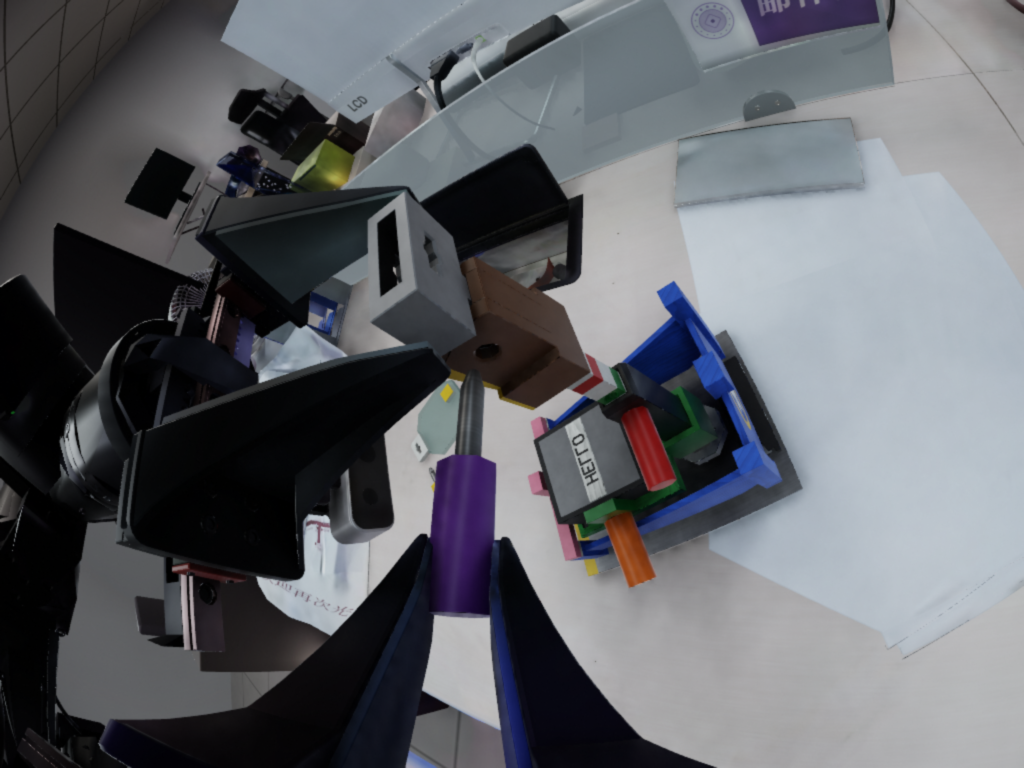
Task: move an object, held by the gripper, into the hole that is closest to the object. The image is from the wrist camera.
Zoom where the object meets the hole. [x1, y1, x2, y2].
[400, 310, 580, 490]
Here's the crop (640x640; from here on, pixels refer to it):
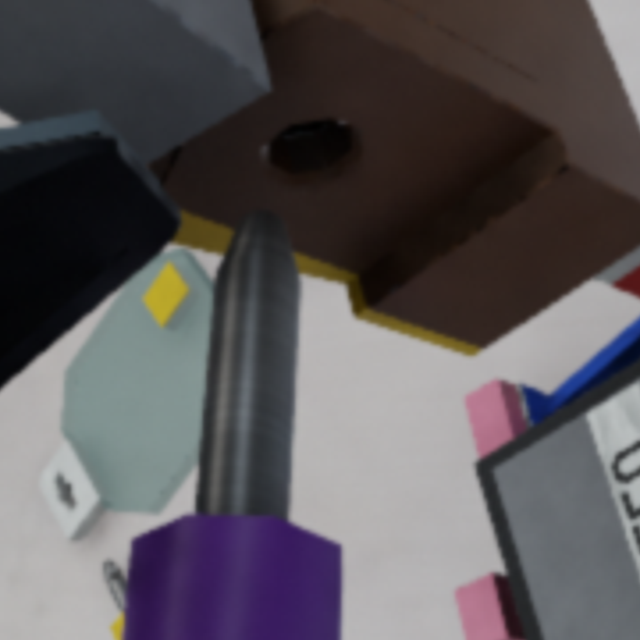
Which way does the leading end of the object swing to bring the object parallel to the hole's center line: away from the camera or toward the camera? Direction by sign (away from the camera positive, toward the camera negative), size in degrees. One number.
-3.5
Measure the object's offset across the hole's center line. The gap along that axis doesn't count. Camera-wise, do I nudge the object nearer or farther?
farther
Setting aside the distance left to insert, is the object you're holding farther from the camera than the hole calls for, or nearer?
Nearer
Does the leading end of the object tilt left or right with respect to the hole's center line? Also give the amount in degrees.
Right, 14.1°
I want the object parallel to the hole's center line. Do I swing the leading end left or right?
Left
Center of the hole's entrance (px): (311, 152)
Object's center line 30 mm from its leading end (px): (239, 556)
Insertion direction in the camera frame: [-0.24, -0.82, 0.52]
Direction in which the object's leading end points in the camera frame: [0.01, -0.82, 0.57]
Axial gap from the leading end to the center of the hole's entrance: 8 mm
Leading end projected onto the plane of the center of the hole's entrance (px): (245, 148)
